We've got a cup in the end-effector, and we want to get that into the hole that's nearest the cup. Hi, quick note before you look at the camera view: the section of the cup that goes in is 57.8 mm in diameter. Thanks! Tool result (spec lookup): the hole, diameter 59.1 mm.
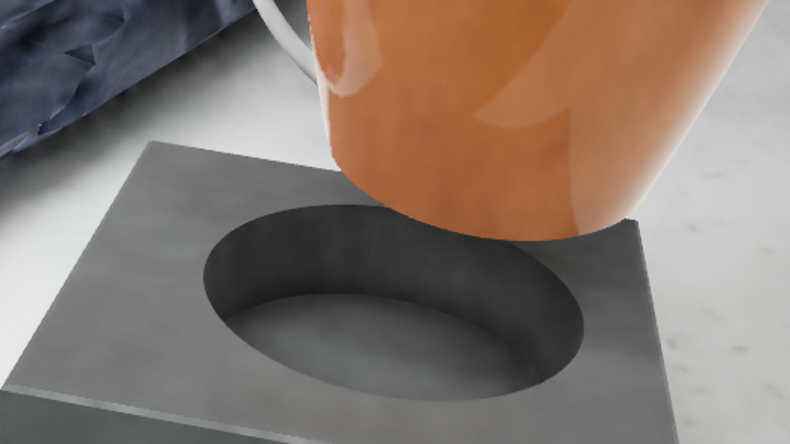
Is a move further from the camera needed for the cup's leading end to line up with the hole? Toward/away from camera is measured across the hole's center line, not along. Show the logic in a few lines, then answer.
Leading end at [484, 157], hole at [392, 291]
Gap along the axis ≈ 19.7 mm
Pushed straight in, it lands at [461, 268]
Its miss has a component of 35.0 px further from the camera
Scale that way ≈ 2.99 px/mm
Offset = 35.0 / 2.99 = 11.7 mm
Final answer: no
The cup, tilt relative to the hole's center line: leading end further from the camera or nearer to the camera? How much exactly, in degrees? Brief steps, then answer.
If it were straight, the cup would be seen about 67° from end-on
It's seen about 62° from end-on
Its back end leans 67 - 62 = 5° nearer to the camera, so its leading end points further from the camera
Final answer: 5° further
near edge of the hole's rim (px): [368, 393]
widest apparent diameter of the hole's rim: 384 px
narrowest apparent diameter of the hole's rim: 187 px
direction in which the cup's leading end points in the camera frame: [-0.08, 0.80, 0.60]
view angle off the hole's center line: 61°
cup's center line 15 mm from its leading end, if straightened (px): [504, 64]
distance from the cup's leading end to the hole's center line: 15.3 mm
